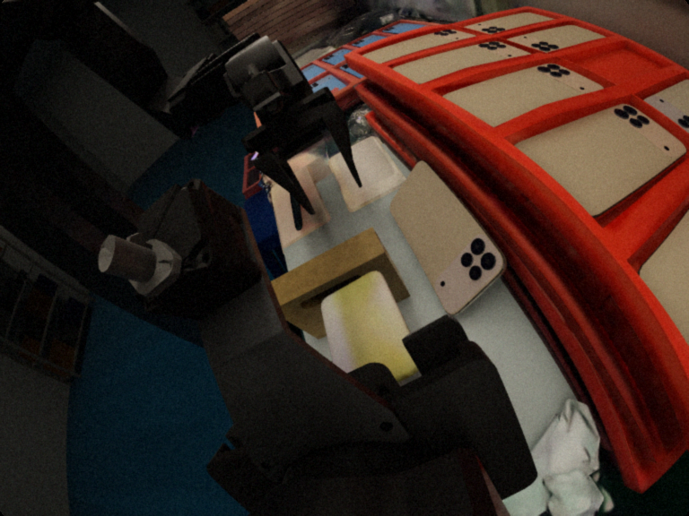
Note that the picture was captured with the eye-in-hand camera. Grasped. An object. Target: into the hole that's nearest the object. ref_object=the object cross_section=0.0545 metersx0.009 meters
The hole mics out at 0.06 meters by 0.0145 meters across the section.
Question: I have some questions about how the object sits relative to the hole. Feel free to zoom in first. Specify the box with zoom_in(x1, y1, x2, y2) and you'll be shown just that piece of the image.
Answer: zoom_in(240, 200, 470, 430)
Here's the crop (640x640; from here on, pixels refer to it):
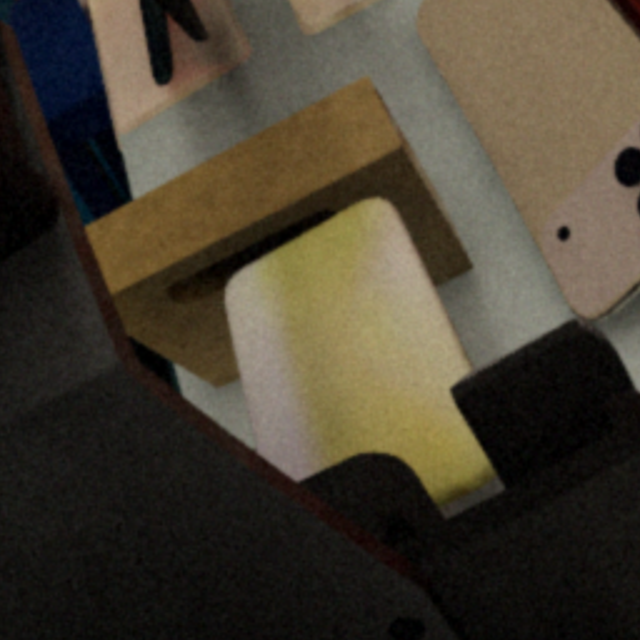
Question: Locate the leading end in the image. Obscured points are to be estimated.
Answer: (304, 240)
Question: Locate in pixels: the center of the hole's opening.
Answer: (252, 259)
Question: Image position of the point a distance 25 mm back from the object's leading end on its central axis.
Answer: (325, 303)
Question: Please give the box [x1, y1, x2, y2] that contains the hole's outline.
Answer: [165, 209, 341, 304]
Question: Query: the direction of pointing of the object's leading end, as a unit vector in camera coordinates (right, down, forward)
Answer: [-0.21, -0.58, 0.79]
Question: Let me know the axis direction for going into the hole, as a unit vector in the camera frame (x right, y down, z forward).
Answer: [-0.25, -0.73, 0.63]
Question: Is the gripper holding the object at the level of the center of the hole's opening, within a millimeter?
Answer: No
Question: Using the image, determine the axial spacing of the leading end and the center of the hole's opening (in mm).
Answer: 12.1
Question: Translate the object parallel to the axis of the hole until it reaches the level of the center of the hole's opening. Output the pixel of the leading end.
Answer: (293, 207)
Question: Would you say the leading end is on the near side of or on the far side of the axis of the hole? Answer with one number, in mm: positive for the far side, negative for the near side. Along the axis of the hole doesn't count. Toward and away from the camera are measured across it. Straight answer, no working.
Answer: -19.8
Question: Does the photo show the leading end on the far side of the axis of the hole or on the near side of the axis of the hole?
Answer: Near side
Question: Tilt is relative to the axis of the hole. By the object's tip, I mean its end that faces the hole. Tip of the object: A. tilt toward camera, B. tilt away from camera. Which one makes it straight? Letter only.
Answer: A
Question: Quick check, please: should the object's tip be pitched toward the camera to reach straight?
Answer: Yes
